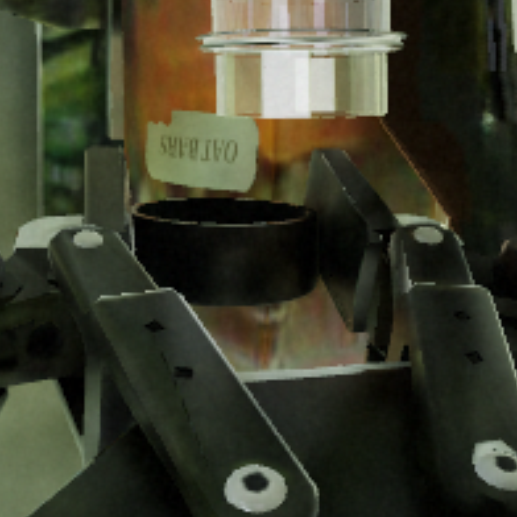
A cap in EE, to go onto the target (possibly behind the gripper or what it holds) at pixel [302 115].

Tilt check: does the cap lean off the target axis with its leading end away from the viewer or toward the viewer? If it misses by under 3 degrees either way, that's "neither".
neither
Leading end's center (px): [222, 208]
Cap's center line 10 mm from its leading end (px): [221, 257]
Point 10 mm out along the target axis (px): [301, 167]
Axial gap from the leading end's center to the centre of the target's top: 18.7 mm
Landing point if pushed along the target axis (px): [222, 114]
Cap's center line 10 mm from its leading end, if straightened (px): [221, 257]
